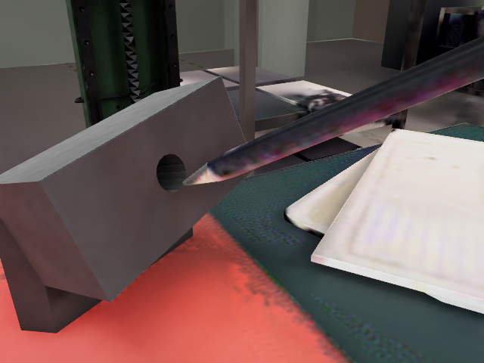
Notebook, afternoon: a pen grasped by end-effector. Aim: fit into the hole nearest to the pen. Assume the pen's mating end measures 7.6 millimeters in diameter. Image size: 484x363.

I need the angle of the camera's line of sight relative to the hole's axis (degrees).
41°

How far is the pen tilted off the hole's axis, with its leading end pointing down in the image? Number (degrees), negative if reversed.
15

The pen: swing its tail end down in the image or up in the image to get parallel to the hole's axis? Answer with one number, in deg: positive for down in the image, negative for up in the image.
15

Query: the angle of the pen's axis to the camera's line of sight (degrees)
47°

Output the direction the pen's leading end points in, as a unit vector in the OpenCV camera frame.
[-0.76, 0.29, 0.59]

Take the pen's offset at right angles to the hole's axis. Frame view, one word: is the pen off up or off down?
down

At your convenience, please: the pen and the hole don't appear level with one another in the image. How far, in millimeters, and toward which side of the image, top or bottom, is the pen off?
Toward the bottom, 3.7 mm

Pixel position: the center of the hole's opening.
(171, 173)

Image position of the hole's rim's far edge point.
(186, 172)

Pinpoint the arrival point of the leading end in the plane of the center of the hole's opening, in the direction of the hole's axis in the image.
(174, 184)

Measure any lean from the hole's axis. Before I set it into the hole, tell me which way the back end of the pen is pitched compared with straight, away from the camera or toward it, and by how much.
Away from the camera by 3°

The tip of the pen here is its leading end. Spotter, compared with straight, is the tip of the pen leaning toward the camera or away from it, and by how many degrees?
Toward the camera, 3°

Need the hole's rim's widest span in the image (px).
38 px

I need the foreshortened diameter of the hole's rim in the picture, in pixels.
29 px

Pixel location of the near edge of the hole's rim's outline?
(156, 173)

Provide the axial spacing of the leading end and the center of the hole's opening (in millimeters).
4.8 mm

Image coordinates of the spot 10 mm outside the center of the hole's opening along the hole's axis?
(192, 171)
